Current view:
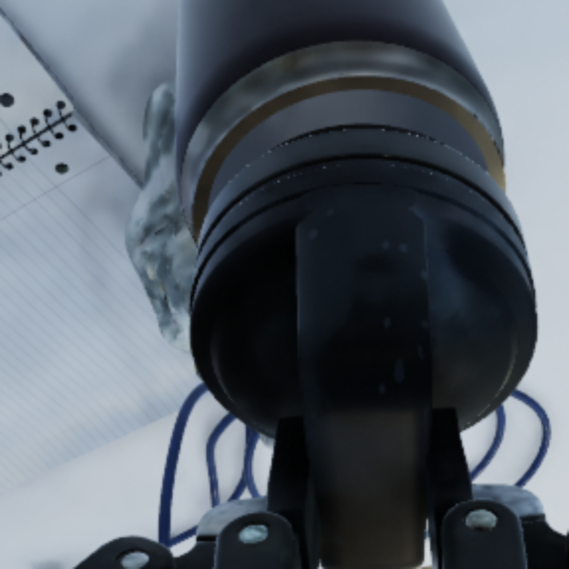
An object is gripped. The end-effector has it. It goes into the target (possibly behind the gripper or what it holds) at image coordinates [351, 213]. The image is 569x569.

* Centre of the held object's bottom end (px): (360, 244)
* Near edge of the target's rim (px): (323, 93)
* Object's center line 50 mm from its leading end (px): (366, 401)
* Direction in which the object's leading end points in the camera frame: [-0.05, -0.70, 0.72]
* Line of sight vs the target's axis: 38.9 degrees
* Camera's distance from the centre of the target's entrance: 22.9 cm
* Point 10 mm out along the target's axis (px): (357, 239)
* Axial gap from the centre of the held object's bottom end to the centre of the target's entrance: 6.0 mm
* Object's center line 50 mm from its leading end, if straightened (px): (397, 400)
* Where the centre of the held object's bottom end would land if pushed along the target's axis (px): (357, 229)
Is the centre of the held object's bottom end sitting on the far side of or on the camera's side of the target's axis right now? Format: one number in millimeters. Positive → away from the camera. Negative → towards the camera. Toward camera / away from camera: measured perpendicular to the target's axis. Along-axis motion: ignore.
5.3
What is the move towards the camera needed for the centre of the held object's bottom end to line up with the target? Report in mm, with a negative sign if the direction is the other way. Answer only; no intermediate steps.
5.3
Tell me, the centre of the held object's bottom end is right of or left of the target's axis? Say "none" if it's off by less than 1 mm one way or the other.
none
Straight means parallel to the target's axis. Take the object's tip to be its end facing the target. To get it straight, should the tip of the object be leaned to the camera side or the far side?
Lean it 1.8° to the camera side.
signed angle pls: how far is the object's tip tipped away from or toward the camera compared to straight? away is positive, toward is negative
+1.8°
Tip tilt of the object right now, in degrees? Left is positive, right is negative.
-7.1°
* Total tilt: 7.3 degrees
